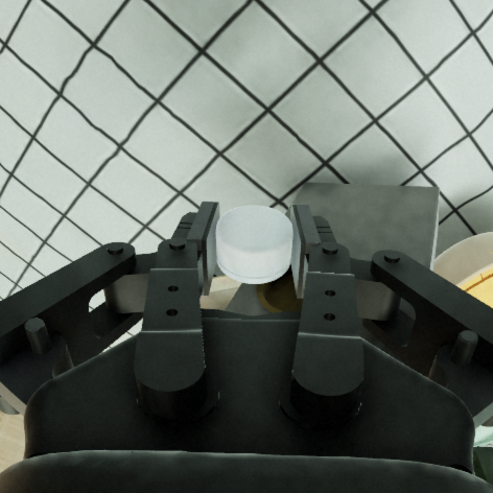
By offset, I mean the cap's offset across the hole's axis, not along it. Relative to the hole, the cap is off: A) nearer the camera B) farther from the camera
B
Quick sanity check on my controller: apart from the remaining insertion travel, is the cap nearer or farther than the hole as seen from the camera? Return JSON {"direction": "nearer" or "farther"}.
{"direction": "farther"}
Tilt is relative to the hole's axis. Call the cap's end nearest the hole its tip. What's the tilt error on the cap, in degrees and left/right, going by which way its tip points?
15° left
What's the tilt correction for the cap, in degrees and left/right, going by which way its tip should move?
15° right
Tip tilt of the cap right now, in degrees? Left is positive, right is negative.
+15°
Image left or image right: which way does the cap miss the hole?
Image left
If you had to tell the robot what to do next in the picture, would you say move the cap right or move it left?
I'd say move it right.
